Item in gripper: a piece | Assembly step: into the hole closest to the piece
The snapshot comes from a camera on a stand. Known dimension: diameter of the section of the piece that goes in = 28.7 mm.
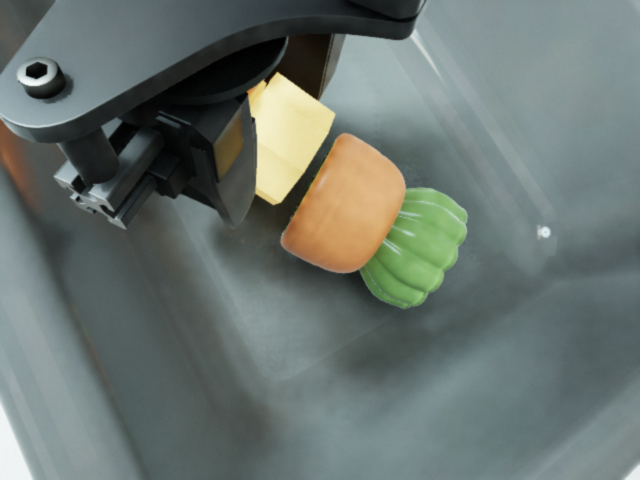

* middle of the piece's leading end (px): [303, 161]
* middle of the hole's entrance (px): [309, 187]
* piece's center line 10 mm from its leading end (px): [273, 140]
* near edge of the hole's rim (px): [309, 189]
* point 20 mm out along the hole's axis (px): [244, 150]
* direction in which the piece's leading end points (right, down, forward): [0.82, 0.52, 0.23]
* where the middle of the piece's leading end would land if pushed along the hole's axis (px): [318, 169]
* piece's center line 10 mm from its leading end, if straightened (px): [272, 142]
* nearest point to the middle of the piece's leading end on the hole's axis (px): [293, 178]
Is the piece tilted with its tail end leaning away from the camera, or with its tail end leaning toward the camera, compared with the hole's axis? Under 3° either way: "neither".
toward
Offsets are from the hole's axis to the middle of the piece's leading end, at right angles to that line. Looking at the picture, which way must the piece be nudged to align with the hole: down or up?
Down
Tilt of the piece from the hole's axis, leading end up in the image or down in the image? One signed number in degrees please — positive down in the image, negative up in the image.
4
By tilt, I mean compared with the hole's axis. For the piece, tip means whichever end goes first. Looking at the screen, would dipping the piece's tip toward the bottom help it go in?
No
